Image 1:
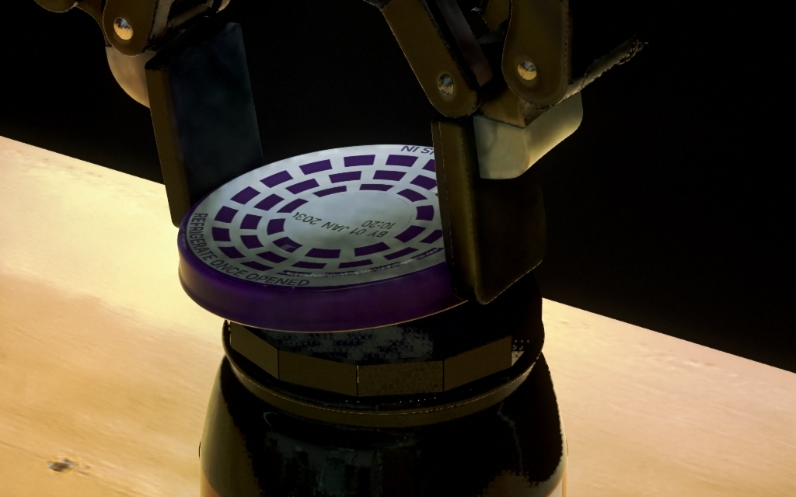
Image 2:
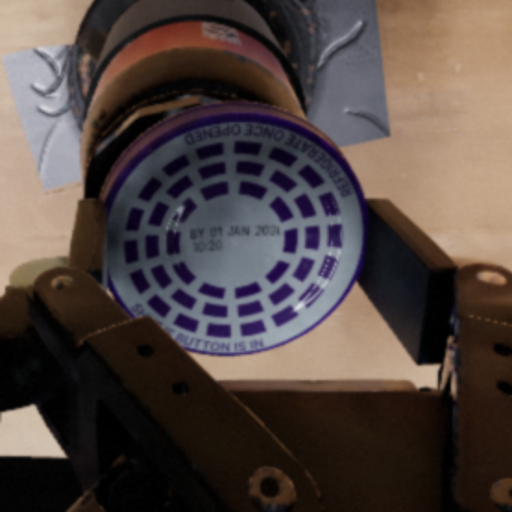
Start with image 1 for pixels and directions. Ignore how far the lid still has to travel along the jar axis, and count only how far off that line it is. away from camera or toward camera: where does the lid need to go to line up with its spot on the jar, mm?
toward camera, 6.1 mm
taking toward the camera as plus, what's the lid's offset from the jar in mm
-6.1 mm
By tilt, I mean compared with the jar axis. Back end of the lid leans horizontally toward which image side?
Left
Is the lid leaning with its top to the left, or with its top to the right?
Top to the left
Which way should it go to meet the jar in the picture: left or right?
Right
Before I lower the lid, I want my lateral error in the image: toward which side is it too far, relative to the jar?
The left.
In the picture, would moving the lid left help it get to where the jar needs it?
No
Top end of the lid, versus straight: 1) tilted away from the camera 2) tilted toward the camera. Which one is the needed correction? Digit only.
2
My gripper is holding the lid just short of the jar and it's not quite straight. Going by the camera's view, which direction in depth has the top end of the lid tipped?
Away from the camera
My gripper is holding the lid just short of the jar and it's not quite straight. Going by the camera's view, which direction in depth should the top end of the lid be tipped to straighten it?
Toward the camera
